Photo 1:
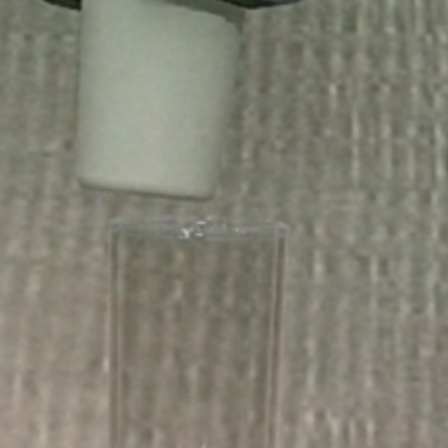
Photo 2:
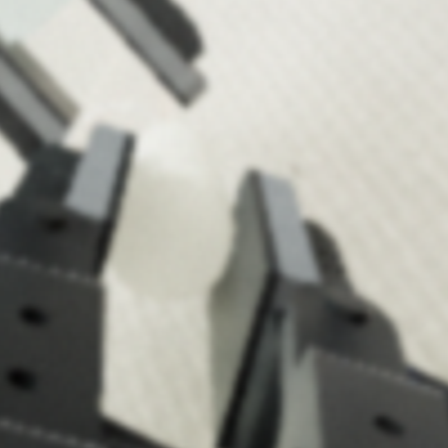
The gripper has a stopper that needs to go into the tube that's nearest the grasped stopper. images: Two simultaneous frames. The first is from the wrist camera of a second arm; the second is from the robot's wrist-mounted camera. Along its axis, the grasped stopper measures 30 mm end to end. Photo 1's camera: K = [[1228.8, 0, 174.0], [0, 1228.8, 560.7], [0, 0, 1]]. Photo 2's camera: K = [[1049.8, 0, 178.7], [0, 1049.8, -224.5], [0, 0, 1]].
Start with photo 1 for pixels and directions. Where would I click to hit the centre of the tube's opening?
x=199, y=221

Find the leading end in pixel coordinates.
x=145, y=195

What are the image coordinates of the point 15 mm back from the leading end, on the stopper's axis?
x=158, y=58

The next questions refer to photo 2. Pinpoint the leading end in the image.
x=172, y=168

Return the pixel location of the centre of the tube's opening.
x=118, y=161

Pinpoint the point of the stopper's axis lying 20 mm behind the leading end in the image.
x=169, y=211

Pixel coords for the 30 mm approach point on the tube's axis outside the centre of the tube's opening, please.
x=107, y=205

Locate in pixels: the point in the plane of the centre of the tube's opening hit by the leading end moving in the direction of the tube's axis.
x=172, y=165

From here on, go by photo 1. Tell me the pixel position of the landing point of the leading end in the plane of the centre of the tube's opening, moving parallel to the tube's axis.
x=144, y=216

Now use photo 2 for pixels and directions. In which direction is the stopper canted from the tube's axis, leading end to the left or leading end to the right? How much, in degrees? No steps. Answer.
1 deg right

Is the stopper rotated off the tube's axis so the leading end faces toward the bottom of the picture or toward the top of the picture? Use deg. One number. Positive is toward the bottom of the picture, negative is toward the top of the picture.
-6

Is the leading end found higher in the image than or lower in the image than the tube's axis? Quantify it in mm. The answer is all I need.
1 mm lower

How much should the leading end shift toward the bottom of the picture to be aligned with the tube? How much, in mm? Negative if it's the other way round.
-1

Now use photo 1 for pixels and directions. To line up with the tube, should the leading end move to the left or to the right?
Right

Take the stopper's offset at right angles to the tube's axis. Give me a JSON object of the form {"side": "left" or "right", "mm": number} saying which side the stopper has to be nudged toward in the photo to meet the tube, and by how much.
{"side": "right", "mm": 6}
